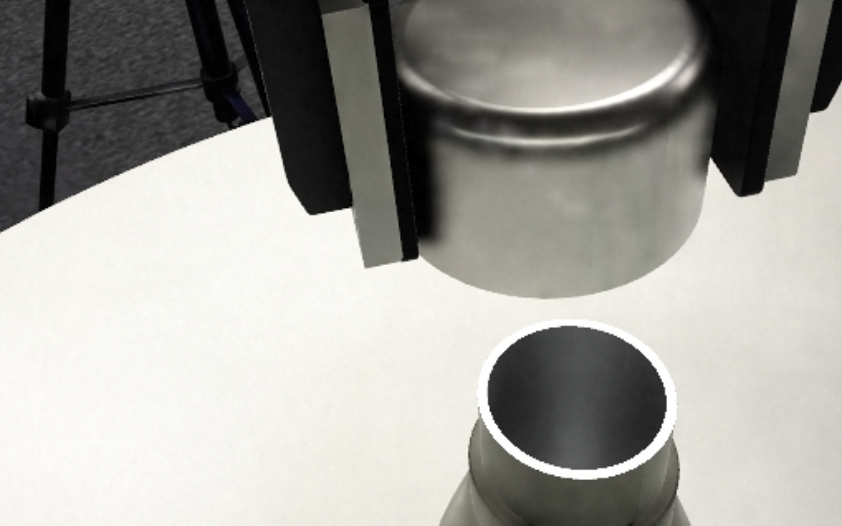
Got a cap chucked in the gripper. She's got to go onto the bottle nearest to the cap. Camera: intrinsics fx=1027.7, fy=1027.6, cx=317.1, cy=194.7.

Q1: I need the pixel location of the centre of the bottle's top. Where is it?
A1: (575, 393)

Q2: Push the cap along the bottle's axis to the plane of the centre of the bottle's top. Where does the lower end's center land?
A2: (537, 418)

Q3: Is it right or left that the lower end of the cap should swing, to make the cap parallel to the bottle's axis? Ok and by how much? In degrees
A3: Left, 1 degree

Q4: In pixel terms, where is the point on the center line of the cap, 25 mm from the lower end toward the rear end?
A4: (541, 32)

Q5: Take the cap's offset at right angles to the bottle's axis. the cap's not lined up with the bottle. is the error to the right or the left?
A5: to the left

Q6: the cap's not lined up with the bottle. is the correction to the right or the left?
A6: to the right

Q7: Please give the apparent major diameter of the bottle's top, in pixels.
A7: 202 px

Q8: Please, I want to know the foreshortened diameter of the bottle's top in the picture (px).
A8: 159 px

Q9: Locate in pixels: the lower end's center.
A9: (541, 193)

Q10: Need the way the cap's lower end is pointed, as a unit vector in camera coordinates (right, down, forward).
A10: [0.15, 0.73, 0.67]

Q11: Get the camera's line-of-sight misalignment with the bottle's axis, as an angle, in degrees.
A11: 36 degrees

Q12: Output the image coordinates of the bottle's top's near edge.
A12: (573, 479)

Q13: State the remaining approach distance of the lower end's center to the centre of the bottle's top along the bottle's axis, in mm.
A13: 51 mm

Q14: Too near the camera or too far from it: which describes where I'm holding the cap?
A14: Too near the camera.

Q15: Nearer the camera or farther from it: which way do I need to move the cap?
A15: Farther from it.
